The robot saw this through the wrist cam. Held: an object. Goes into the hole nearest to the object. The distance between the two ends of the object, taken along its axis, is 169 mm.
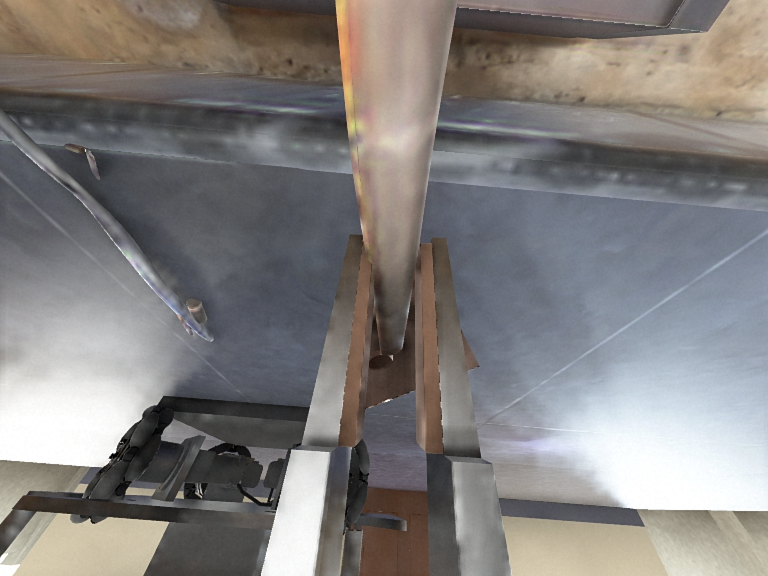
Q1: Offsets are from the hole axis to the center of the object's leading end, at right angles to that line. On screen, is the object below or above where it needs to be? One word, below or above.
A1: above
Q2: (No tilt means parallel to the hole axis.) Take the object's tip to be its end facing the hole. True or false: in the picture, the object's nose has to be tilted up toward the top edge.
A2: True
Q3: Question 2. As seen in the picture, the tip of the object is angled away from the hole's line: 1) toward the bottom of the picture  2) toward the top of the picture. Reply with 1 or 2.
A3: 1
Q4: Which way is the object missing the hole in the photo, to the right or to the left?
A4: It's missing it to the right.
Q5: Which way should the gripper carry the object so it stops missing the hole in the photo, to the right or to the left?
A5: It should carry it to the left.
